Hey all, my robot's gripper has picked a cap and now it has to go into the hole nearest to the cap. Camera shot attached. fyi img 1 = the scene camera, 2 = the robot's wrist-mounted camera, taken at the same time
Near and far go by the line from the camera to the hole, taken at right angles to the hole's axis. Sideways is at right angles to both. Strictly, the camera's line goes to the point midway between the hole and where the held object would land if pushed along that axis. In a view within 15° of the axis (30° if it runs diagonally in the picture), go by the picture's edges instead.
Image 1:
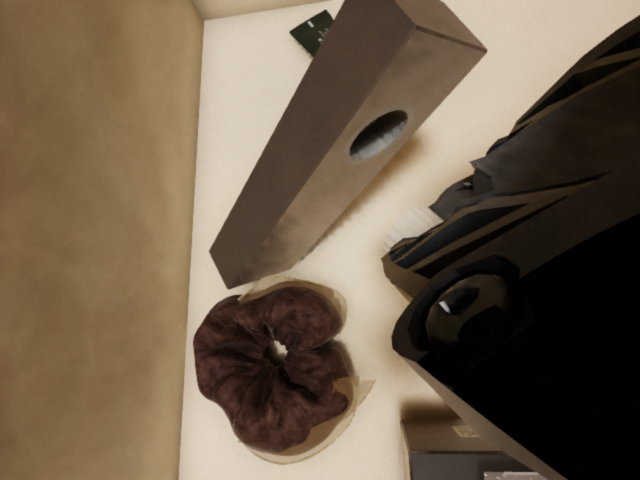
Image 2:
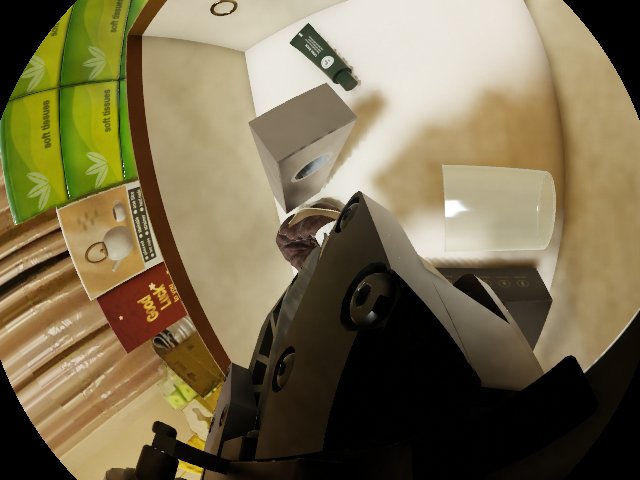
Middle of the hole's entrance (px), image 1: (378, 136)
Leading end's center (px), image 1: (408, 234)
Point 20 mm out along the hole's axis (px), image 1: (420, 194)
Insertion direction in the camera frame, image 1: [-0.49, -0.82, 0.28]
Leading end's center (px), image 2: (331, 230)
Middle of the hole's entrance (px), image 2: (312, 167)
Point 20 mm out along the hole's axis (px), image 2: (338, 203)
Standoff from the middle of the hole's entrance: 28 mm
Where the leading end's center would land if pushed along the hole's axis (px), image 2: (295, 180)
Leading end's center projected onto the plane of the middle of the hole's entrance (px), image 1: (349, 147)
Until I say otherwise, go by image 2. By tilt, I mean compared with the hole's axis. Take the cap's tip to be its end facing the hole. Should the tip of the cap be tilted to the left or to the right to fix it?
The tip should be tilted to the left.
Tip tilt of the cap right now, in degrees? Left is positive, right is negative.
-5°
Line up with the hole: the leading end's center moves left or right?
Right
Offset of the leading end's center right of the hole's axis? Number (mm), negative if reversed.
-9
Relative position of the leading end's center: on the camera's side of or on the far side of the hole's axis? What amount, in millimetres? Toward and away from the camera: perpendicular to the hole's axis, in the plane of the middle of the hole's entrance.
Far side, 2 mm
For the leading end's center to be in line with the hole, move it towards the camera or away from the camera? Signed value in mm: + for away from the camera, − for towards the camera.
-2
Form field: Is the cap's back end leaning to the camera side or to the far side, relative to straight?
The back end leans 26° to the camera side.
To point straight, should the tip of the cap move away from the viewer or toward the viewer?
toward
